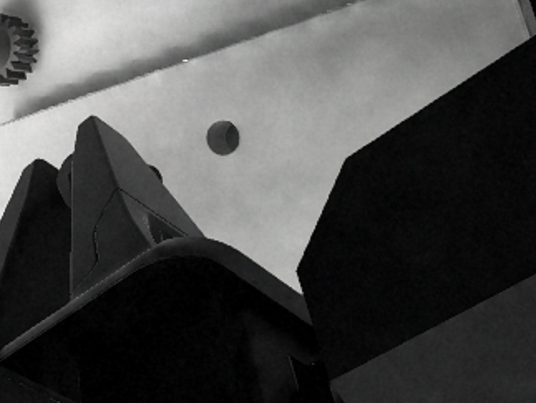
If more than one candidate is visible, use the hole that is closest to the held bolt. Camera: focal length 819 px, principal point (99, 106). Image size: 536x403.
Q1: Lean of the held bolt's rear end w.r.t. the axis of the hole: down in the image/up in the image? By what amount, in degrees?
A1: Hard to tell from this view: somewhere between 25 deg up and 9 deg down. I'd look again from closer, or from another side.

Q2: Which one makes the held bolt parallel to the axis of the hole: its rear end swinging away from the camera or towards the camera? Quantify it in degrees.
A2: Unclear from this view: probably between 26 deg towards and 8 deg away. A closer look or another angle would help.

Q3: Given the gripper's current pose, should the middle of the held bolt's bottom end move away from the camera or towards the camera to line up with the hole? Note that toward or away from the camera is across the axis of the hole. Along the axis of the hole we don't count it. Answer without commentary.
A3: towards

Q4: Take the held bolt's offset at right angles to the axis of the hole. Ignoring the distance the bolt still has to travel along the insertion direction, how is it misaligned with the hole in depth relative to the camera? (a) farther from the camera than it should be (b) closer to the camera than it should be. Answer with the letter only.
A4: a

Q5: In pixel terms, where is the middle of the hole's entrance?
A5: (222, 137)

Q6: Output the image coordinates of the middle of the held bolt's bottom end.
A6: (146, 181)

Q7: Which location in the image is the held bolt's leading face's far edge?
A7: (130, 182)

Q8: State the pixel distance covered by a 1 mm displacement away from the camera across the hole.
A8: 3.6

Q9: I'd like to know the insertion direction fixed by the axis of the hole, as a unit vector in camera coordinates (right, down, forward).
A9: [0.49, 0.03, 0.87]

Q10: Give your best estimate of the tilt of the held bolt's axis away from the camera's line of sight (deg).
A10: 27 deg

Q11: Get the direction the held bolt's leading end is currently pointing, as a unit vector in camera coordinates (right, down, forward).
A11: [0.50, 0.09, 0.86]

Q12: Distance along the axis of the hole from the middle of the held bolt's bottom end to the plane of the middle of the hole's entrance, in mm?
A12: 33.4 mm

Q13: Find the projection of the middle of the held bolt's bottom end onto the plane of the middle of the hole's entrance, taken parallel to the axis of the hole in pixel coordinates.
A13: (202, 175)
